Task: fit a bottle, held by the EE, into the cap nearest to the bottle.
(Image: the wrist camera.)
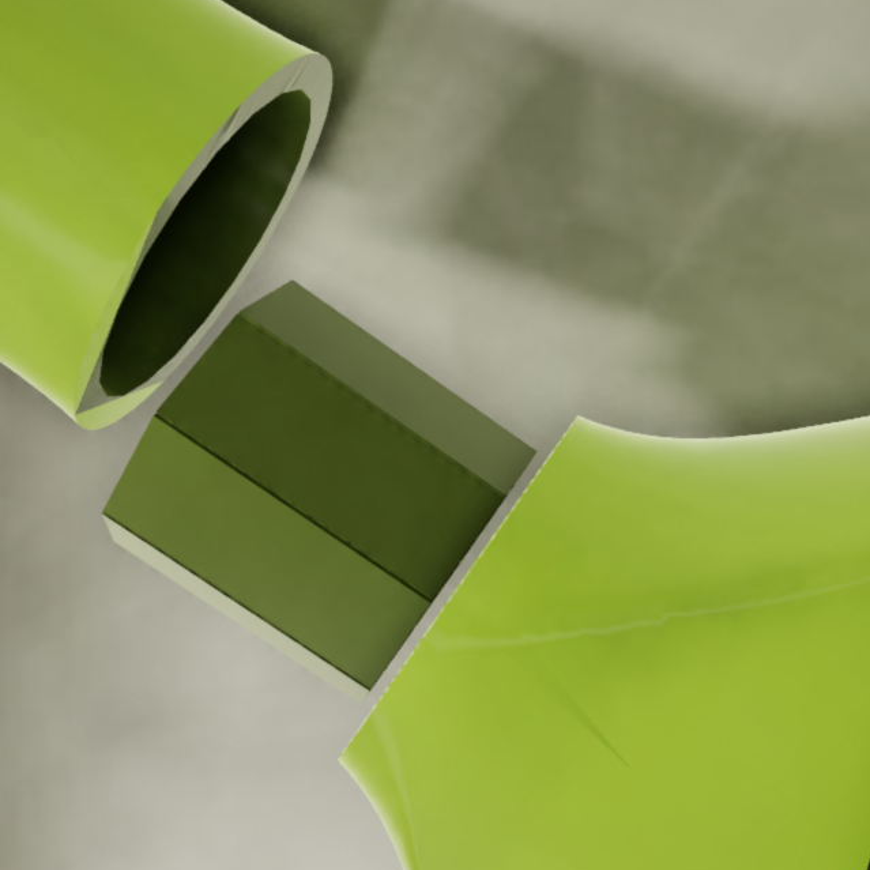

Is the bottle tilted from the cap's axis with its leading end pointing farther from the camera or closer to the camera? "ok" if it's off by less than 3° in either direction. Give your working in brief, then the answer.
Leading end at (202, 410)
30 mm back along its center line: (727, 769)
If it were straight, that would be at (735, 750)
The difference has a component of 3.8 px closer to the camera
At about 5.22 px/mm, that's 3.8 / 5.22 = 0.7 mm
Its back end leans asin(0.7 / 30) = 1° that way, so its leading end points farther from the camera
So: ok
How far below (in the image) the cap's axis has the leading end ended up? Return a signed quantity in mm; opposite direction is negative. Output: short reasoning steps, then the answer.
Leading end at (202, 410), cap at (209, 246)
Gap along the axis ≈ 3.4 mm
Pushed straight in, it lands at (137, 369)
Its miss has a component of 142.7 px down in the image
Scale that way ≈ 22.12 px/mm
Offset = 142.7 / 22.12 = 6.5 mm
So: +6.5
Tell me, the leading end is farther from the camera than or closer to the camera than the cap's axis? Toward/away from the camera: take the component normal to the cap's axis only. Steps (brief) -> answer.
Leading end at (202, 410), cap at (209, 246)
Gap along the axis ≈ 3.4 mm
Pushed straight in, it lands at (137, 369)
Its miss has a component of 9.2 px farther from the camera
Scale that way ≈ 5.37 px/mm
Offset = 9.2 / 5.37 = 1.7 mm
So: Farther
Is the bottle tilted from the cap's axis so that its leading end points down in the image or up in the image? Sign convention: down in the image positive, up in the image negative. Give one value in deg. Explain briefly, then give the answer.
Leading end at (202, 410)
30 mm back along its center line: (727, 769)
If it were straight, that would be at (735, 750)
The difference has a component of 19.8 px down in the image
At about 20.36 px/mm, that's 19.8 / 20.36 = 1.0 mm
Its back end leans asin(1.0 / 30) = 2° that way, so its leading end points up in the image
So: -2
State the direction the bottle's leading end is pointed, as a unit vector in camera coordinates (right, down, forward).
[-0.81, -0.57, -0.14]
